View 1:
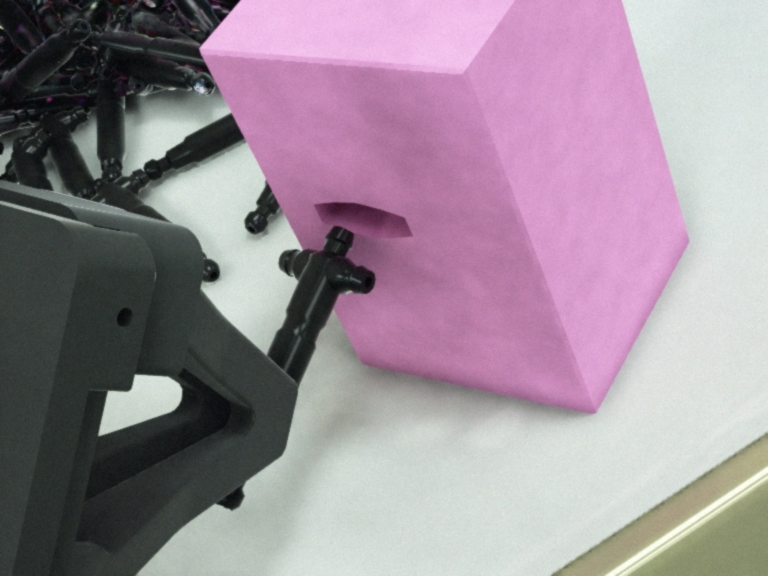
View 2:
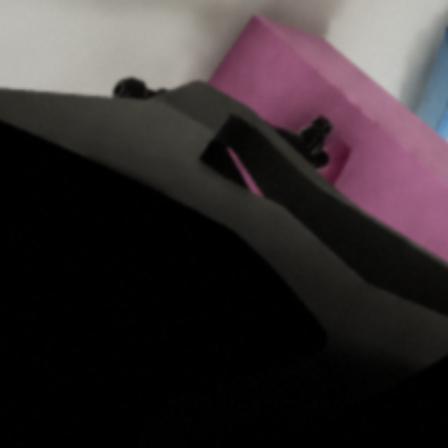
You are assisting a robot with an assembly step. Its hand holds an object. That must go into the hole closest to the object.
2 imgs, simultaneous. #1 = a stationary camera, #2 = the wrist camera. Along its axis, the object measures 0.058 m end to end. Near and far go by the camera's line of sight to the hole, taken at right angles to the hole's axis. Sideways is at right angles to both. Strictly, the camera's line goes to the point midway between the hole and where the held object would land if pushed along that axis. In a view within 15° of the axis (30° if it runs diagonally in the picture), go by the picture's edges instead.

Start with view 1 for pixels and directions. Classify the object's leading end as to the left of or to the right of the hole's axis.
Left
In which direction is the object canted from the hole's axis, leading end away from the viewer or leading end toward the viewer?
Toward
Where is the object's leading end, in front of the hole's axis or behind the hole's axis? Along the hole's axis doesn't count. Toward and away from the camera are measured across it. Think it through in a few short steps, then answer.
View 1: leading end at (343, 230), hole at (362, 220)
View 2: leading end at (322, 159), hole at (321, 173)
Let g be the gap along the axis, d the offset away from view 1's camera, and s the offset to the right in view 1
s ≈ -1.8 mm
In view 1 it looks 3.8 mm out along the axis: 0.85 g + 0.53 d = 3.8
In view 2 it looks -3.4 mm across the axis (down is positive): -0.98 d - 0.19 s = -3.4
Solving: g = 2.1 mm, d = 3.8 mm
So: Behind
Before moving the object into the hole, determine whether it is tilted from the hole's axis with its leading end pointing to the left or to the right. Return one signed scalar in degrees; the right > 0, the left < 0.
-12
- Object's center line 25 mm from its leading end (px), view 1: (293, 347)
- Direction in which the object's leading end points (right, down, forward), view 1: [0.38, -0.90, 0.20]
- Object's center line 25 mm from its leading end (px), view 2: (254, 136)
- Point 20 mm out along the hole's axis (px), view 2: (282, 184)
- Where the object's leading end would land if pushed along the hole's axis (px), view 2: (325, 159)
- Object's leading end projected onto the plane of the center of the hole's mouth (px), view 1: (349, 223)
